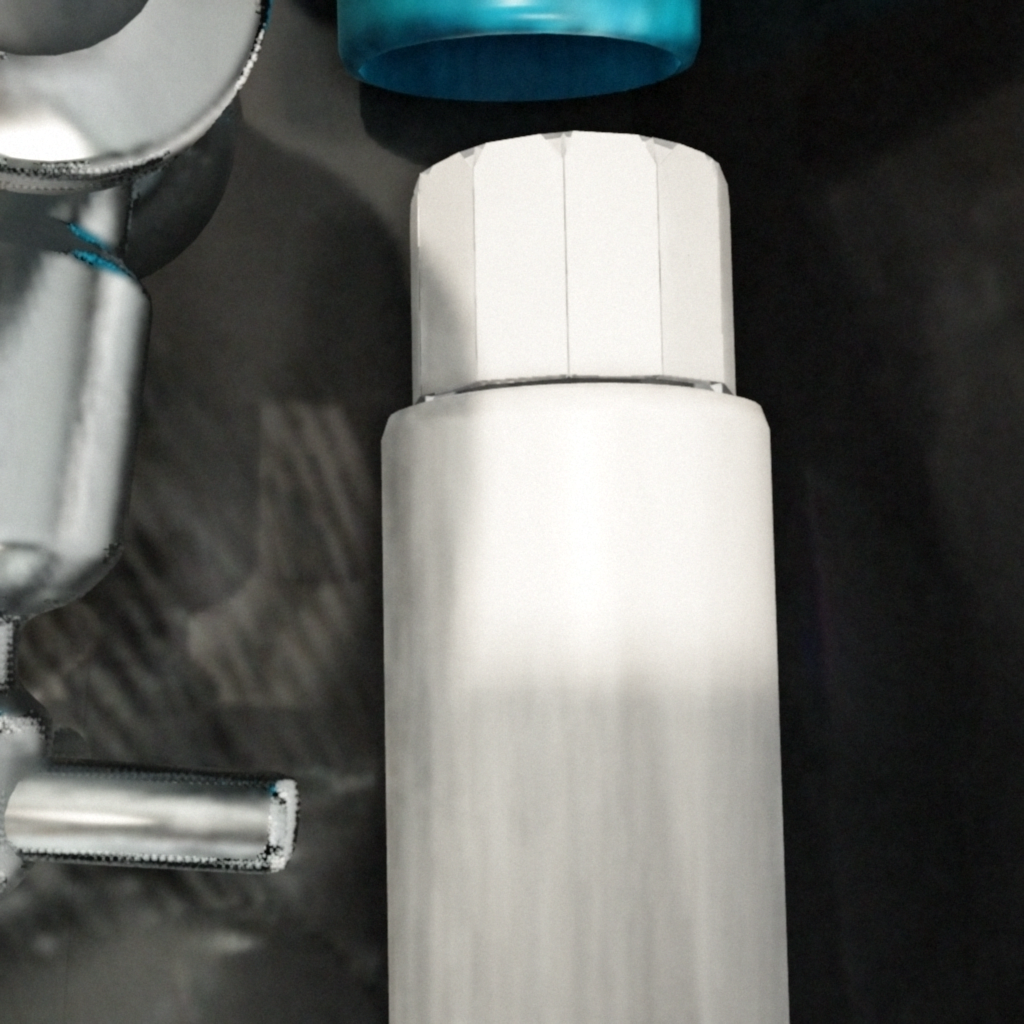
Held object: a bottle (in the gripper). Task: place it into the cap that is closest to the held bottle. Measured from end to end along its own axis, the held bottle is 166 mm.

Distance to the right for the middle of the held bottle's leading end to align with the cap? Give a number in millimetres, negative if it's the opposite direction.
-5.0
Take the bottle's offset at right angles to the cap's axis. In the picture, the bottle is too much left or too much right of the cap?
Too much right
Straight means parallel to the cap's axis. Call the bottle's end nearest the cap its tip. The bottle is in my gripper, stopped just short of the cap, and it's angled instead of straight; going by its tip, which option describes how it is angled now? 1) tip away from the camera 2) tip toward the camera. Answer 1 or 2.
1
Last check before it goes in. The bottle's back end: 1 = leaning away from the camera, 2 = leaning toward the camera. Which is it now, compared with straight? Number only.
2
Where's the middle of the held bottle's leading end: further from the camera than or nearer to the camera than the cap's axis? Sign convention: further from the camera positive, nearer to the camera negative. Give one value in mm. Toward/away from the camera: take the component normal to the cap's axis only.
-7.4
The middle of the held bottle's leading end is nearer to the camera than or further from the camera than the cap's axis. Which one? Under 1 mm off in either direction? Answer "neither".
Nearer
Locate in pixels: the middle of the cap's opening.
(519, 70)
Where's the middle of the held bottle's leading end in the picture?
(567, 195)
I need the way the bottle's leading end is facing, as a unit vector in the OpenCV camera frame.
[-0.02, -1.00, 0.05]
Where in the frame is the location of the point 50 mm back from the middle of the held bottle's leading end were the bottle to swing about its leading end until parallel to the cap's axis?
(572, 644)
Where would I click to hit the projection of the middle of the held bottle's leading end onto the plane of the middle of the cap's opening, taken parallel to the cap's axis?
(566, 54)
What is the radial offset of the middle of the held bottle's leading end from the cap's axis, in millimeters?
9.0 mm
